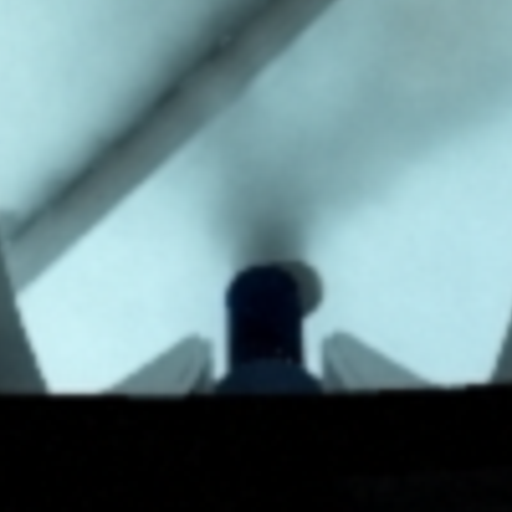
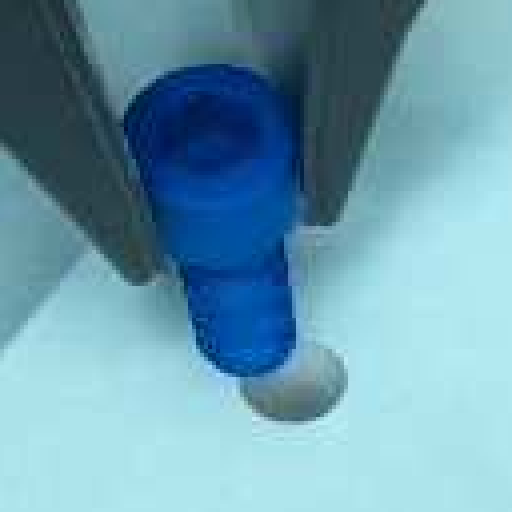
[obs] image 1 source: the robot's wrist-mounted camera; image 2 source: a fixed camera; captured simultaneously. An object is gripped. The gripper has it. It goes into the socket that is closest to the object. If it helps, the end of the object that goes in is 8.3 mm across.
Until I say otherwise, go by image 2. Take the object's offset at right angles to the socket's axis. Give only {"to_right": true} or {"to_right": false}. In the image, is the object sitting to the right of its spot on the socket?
{"to_right": false}
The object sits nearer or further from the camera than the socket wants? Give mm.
Further, 1.6 mm.
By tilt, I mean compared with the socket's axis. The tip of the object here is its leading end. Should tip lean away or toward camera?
toward
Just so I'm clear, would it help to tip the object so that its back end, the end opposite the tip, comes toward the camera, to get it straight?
No
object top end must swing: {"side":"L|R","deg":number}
{"side":"R","deg":6}
